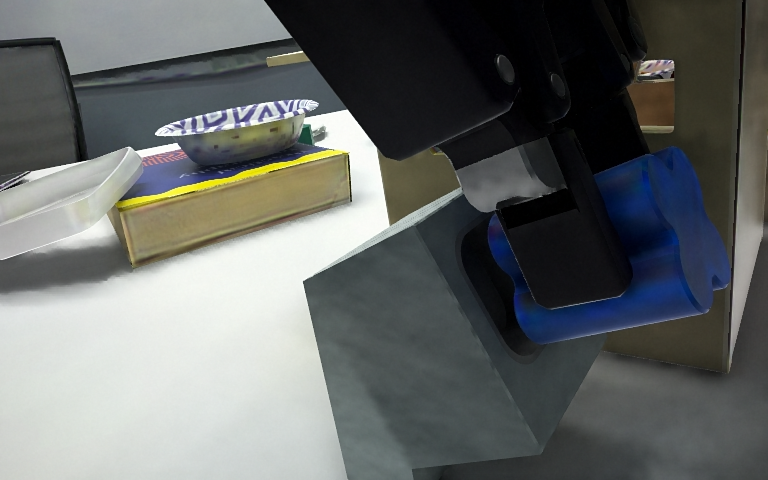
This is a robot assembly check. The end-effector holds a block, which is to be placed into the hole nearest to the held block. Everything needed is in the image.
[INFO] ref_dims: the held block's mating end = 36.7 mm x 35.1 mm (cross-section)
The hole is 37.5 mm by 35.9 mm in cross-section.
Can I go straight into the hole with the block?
No. Tilt the block's tail end 4° up in the image, pivoting on its leading end. Turn it 10° counterclockwise, as seen from its tail end. Then slide it straight in.
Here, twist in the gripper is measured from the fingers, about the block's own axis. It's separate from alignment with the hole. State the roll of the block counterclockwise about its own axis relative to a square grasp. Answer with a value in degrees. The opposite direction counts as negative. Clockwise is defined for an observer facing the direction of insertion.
-7
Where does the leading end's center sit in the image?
[535, 268]
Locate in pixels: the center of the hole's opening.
[515, 277]
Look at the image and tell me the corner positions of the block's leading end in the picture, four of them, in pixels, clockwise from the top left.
[476, 220], [541, 196], [585, 310], [528, 355]
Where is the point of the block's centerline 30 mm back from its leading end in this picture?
[648, 236]
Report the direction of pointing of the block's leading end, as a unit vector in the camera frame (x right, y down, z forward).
[-0.69, 0.28, 0.67]
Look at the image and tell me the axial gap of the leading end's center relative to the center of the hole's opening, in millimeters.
7 mm
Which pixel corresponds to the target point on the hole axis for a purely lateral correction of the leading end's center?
[536, 269]
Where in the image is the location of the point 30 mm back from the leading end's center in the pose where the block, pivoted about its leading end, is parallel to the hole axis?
[644, 228]
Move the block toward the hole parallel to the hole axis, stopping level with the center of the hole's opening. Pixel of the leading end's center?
[515, 276]
